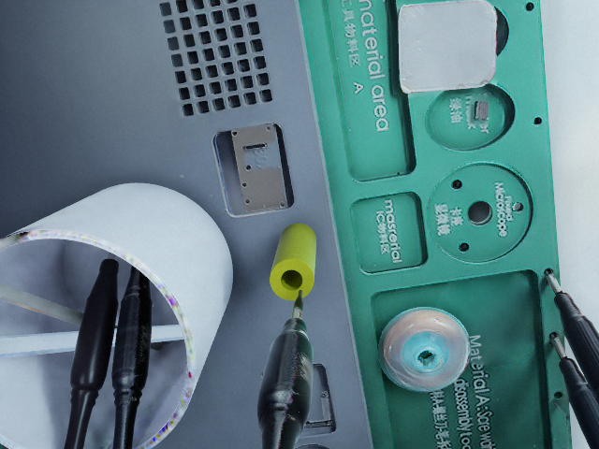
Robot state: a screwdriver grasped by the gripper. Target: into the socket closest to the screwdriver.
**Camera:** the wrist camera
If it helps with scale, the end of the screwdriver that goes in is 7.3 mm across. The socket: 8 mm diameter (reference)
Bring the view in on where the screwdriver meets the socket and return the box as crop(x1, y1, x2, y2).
crop(270, 240, 370, 340)
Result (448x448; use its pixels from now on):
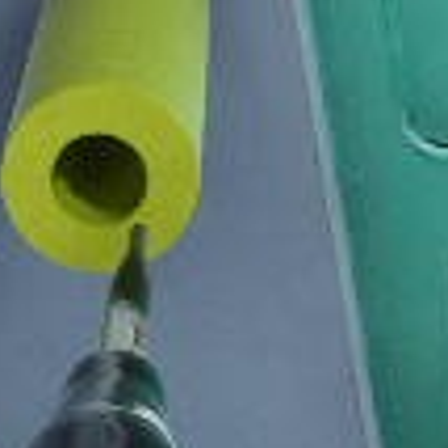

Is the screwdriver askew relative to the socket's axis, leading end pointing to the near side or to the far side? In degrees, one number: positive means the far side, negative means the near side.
2

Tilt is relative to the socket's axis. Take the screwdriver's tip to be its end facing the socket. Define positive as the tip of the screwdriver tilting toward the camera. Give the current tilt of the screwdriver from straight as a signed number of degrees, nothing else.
-2

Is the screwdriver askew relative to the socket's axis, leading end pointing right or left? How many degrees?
Right, 1°

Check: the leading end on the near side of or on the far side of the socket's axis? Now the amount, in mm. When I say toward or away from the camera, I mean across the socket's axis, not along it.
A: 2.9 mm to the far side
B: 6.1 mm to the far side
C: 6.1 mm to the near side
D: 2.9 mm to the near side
A

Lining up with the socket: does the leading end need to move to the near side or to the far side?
Near side
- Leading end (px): (140, 226)
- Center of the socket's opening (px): (99, 179)
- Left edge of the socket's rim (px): (50, 172)
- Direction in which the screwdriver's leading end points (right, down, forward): [0.05, -0.22, 0.97]
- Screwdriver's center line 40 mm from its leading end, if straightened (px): (114, 446)
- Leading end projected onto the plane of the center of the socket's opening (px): (140, 219)
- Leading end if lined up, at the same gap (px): (98, 186)
